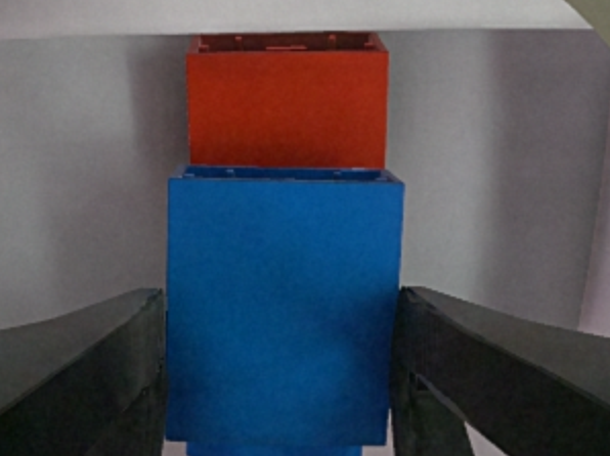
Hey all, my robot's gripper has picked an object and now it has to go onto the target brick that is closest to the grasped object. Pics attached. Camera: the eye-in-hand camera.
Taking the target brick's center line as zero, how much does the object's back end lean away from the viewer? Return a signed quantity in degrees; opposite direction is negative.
-14
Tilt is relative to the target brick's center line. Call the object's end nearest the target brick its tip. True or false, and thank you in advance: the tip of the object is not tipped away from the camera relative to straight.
False
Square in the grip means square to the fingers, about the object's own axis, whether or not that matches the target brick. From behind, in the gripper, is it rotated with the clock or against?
with
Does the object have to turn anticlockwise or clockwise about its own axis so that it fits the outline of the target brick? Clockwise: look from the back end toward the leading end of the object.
anticlockwise
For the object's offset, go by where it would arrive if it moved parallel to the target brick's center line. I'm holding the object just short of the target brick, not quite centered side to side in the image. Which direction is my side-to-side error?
Leftward.
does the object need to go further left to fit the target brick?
no
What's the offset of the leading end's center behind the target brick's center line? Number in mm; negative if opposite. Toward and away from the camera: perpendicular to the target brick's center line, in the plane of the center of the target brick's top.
15.0
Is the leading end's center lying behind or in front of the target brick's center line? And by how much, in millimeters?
15.0 mm behind
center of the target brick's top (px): (288, 169)
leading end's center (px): (279, 290)
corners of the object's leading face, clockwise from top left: (178, 164), (387, 169), (373, 405), (175, 400)
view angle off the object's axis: 15 degrees
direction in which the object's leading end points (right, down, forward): [0.08, -0.05, 1.00]
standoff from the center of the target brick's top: 13.0 mm
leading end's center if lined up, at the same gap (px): (290, 200)
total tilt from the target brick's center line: 15 degrees
